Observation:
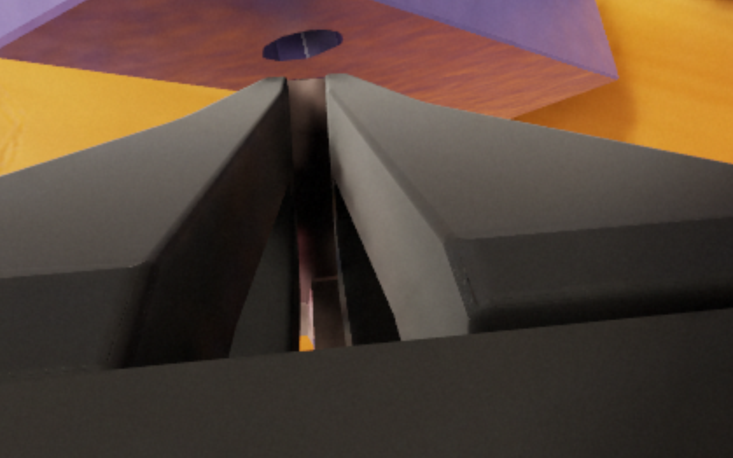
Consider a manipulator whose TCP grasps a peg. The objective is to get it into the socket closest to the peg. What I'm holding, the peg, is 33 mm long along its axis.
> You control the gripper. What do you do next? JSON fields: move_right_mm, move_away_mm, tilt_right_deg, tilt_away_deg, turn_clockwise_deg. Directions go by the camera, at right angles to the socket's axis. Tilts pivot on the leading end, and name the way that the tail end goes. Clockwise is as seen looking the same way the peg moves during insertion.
{"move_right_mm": 0.3, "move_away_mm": 0.1, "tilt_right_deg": 9, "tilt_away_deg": -18, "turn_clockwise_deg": 0}
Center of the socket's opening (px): [302, 45]
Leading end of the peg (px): [306, 78]
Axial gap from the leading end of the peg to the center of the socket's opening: 4 mm
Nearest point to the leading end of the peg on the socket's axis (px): [309, 78]
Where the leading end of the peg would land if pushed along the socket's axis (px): [299, 46]
